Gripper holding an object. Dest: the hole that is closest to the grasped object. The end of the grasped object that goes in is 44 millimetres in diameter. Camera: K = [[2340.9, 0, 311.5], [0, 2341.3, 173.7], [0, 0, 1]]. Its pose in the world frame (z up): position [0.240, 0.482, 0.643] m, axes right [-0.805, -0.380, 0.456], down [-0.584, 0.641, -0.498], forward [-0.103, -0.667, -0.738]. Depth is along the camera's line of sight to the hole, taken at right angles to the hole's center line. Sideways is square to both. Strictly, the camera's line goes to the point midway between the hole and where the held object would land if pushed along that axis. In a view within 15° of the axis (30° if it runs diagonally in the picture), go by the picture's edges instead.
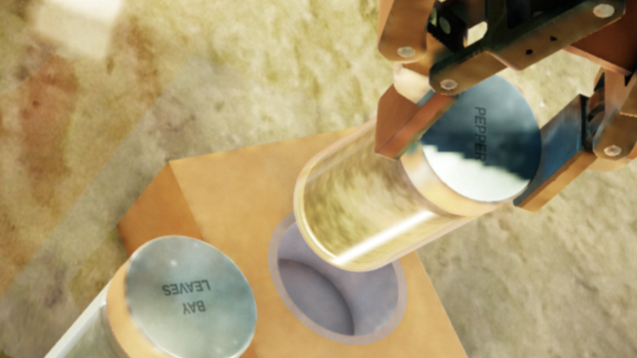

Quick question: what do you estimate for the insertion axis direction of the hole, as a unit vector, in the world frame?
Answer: [0.00, 0.00, -1.00]
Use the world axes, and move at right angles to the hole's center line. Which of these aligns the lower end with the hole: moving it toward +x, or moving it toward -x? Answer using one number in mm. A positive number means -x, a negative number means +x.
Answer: 9.6
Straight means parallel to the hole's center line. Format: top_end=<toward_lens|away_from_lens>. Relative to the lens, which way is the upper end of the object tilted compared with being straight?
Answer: top_end=toward_lens
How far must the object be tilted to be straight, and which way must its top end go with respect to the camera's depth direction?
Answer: 13 degrees, top end away from the camera
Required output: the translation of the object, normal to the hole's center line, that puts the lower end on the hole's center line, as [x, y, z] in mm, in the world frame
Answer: [-9.6, 15.5, 0.0]
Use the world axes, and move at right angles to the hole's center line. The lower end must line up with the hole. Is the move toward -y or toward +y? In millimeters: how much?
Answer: 15.5 mm +y
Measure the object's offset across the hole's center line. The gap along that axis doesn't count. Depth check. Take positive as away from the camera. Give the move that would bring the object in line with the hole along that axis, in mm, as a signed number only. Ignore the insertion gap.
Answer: -13.3
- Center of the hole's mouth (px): [338, 274]
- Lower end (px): [349, 210]
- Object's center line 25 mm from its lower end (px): [382, 191]
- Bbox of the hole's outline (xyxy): [277, 214, 398, 335]
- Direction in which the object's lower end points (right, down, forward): [-0.42, 0.27, 0.87]
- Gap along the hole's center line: 12.2 mm
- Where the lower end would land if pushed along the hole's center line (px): [332, 227]
